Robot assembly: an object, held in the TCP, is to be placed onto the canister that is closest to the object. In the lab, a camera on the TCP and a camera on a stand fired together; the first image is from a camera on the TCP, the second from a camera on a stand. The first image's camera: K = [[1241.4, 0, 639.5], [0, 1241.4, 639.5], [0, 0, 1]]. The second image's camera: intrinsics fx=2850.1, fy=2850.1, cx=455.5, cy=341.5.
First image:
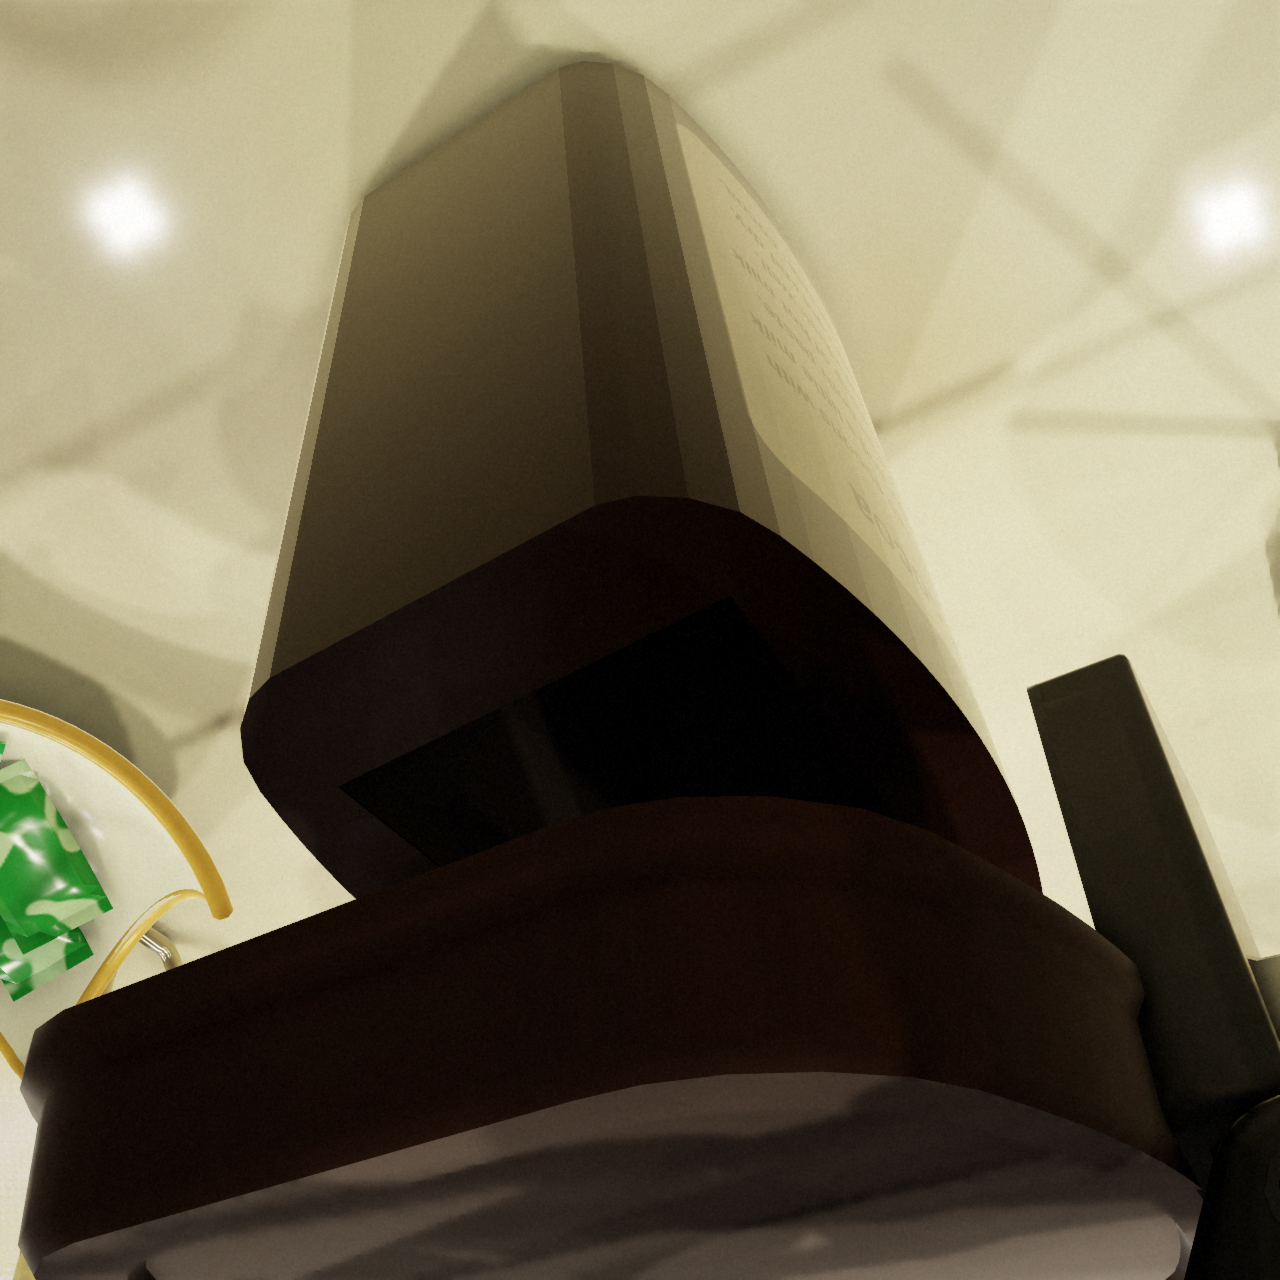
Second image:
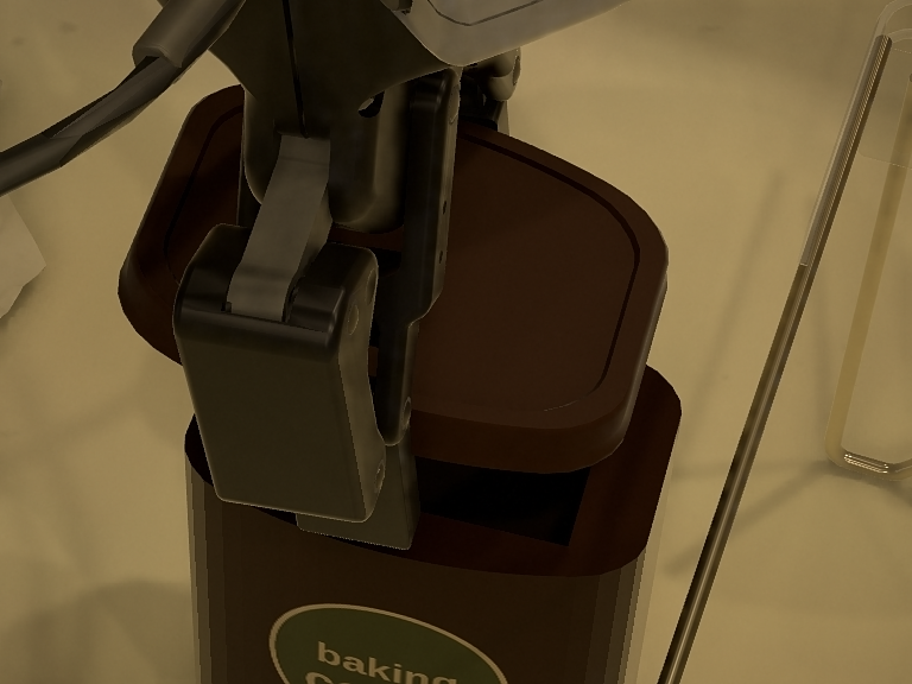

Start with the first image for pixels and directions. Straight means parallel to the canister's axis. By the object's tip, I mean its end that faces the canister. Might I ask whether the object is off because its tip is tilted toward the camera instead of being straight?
Yes

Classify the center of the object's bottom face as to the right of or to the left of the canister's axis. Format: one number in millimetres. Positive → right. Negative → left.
-0.3

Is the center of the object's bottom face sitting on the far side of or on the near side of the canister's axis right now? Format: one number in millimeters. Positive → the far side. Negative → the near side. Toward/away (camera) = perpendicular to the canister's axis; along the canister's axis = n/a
-10.9
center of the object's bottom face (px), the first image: (724, 1125)
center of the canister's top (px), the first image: (694, 867)
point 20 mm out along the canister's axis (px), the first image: (717, 1043)
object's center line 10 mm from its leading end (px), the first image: (741, 1262)
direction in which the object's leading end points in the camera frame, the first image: [-0.09, -0.78, 0.62]
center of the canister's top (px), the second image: (435, 424)
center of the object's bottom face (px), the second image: (396, 287)
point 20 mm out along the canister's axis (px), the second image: (439, 360)
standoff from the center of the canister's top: 32.9 mm
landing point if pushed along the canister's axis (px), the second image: (391, 396)
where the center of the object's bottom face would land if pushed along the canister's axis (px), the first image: (682, 802)

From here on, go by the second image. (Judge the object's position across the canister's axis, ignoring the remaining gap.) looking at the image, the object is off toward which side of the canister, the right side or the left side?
the left side
